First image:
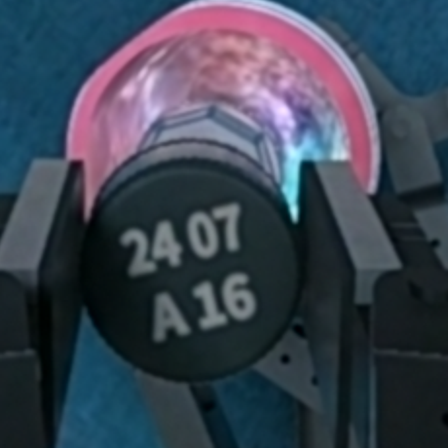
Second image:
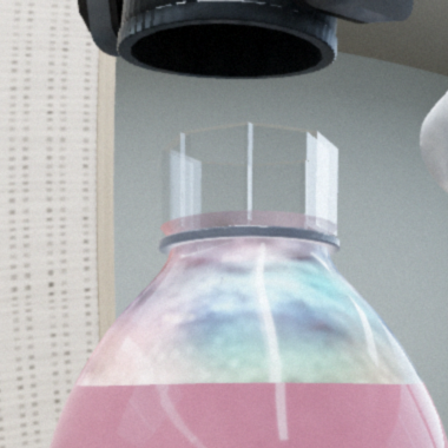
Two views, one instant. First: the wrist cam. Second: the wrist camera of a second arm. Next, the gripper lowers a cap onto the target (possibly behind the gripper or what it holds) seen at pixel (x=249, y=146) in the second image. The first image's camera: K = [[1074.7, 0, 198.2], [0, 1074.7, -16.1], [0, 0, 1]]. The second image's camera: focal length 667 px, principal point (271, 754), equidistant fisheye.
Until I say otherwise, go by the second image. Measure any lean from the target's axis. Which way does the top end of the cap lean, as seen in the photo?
Right
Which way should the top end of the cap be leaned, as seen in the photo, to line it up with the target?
Left
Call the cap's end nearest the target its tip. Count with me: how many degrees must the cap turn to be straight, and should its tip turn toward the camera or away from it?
6 degrees, toward the camera.
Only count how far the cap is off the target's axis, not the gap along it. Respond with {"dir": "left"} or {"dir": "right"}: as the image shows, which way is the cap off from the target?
{"dir": "left"}
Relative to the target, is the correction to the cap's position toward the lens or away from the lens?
Away from the lens
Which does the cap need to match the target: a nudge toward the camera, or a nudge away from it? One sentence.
It needs a nudge away from the camera.
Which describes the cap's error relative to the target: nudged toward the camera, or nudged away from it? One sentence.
It's nudged toward the camera.
